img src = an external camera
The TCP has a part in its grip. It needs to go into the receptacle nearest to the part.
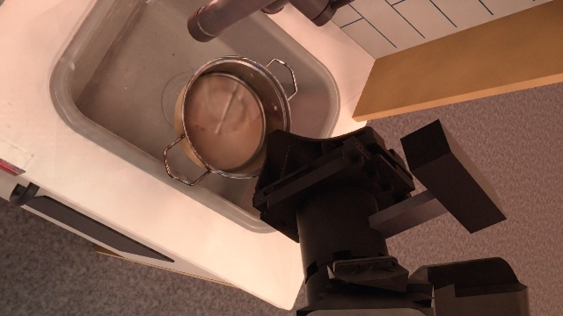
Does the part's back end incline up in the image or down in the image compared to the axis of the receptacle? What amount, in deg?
0°
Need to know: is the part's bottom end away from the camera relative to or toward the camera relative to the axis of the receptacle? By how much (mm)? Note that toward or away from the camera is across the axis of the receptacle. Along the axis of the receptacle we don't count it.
toward, 13.8 mm
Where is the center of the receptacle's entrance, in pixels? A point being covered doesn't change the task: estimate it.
(221, 91)
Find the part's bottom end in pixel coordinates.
(222, 122)
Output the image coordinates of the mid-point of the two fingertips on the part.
(275, 134)
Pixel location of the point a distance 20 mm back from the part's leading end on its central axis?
(233, 119)
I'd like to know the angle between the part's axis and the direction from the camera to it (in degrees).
28°
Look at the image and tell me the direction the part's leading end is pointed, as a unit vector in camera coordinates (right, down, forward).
[-0.55, 0.08, 0.83]
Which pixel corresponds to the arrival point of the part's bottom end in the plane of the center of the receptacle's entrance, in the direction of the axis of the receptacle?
(217, 123)
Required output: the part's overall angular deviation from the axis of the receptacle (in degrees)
0°
